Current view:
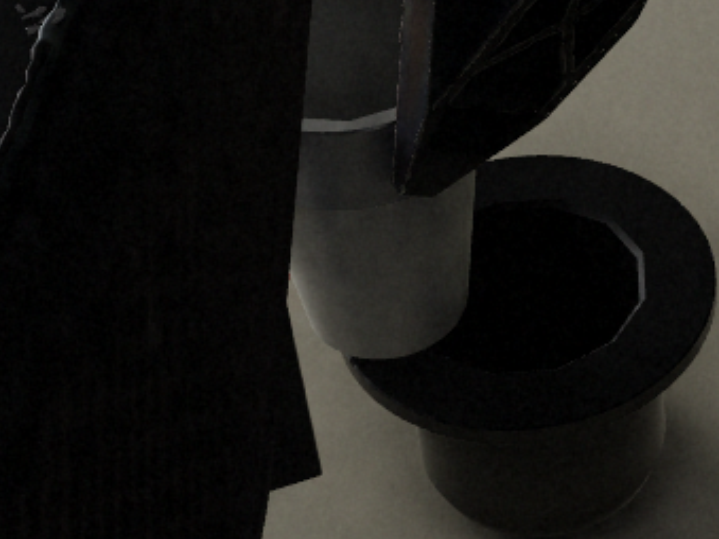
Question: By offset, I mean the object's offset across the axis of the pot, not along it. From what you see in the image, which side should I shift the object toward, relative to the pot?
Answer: The right

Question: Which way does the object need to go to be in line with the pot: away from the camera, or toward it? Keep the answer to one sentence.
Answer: It needs to go away from the camera.

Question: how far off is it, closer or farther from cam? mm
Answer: closer, 6.3 mm
